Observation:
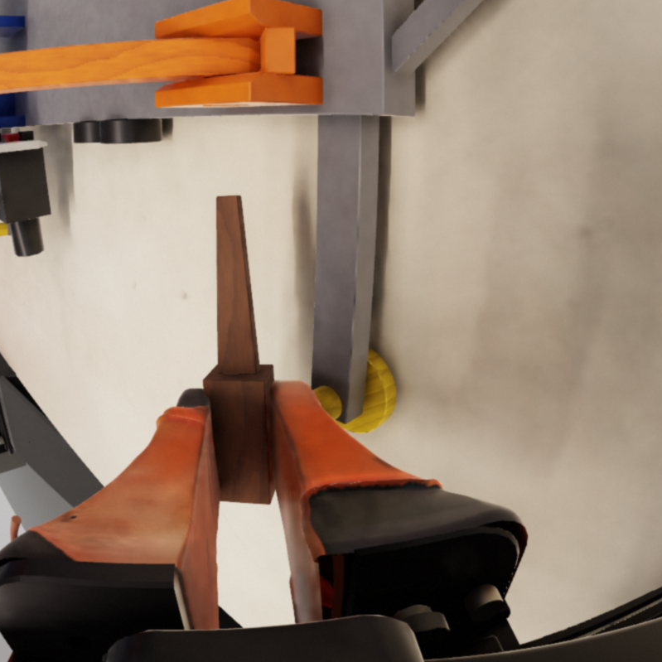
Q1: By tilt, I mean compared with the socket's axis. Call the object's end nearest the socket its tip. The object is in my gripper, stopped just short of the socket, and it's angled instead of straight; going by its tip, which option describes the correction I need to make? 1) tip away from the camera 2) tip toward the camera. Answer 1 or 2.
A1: 2
